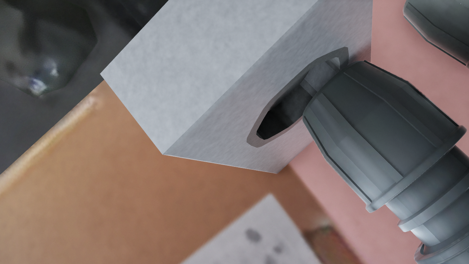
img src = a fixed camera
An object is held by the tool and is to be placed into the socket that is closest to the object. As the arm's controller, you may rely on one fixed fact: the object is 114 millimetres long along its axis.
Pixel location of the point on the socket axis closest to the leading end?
(301, 103)

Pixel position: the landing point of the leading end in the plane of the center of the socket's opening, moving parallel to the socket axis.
(328, 88)

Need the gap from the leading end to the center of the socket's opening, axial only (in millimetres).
1.4 mm

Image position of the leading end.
(331, 90)

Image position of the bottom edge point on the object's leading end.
(301, 119)

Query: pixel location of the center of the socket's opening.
(299, 101)

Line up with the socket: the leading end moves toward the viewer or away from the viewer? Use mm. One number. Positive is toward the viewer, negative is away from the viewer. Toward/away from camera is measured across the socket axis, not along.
18.4

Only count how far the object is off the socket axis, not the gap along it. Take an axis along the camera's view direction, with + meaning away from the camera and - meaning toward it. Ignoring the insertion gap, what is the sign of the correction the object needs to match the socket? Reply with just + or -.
-

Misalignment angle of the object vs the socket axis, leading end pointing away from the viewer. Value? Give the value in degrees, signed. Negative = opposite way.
-1
